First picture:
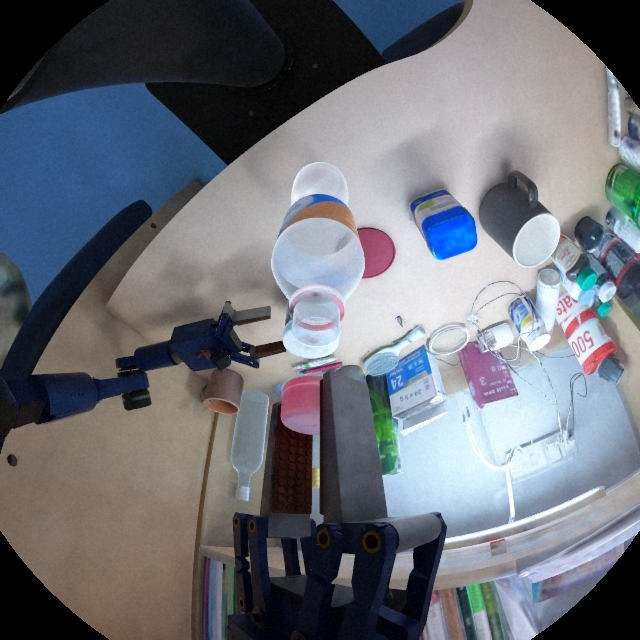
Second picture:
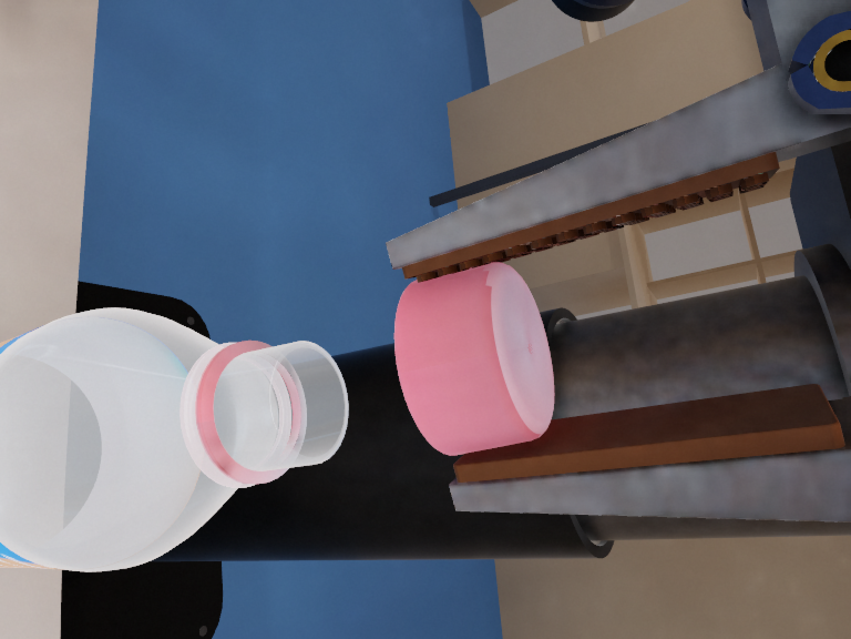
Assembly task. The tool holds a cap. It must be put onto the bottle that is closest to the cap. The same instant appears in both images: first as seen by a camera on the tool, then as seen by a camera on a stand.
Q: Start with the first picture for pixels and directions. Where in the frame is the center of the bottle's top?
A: (316, 332)
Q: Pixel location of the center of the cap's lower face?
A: (316, 392)
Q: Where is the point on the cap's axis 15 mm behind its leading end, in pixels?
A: (314, 421)
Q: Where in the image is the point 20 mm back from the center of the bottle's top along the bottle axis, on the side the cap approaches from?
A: (315, 364)
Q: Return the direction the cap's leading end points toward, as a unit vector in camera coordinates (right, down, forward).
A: [0.05, -0.72, 0.69]
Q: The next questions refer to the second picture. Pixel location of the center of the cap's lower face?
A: (438, 365)
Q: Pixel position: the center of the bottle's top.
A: (310, 401)
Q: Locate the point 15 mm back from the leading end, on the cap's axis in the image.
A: (517, 349)
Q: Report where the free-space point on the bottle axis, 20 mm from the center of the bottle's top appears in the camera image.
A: (390, 387)
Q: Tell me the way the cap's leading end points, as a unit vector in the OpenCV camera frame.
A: [-0.88, 0.22, 0.42]
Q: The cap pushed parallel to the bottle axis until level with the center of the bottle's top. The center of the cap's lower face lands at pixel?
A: (297, 391)
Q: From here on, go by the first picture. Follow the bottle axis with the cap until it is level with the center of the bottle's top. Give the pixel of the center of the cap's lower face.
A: (317, 337)
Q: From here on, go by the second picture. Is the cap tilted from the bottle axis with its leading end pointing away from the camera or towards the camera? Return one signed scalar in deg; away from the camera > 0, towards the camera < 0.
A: -2
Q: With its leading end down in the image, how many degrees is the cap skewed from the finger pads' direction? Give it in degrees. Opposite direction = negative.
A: 0
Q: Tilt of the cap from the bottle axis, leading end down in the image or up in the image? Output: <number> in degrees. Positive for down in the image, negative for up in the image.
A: 1
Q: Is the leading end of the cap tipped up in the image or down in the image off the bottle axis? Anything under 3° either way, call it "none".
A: none
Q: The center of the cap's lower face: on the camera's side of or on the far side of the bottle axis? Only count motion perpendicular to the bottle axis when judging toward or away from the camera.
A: camera's side
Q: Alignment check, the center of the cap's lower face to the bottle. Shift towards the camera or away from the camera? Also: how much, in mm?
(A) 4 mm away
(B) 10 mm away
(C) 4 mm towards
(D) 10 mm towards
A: A
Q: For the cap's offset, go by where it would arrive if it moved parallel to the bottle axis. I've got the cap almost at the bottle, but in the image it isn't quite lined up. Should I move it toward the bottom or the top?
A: bottom
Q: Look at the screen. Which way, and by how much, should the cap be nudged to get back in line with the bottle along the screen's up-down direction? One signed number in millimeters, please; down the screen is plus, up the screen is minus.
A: +2 mm
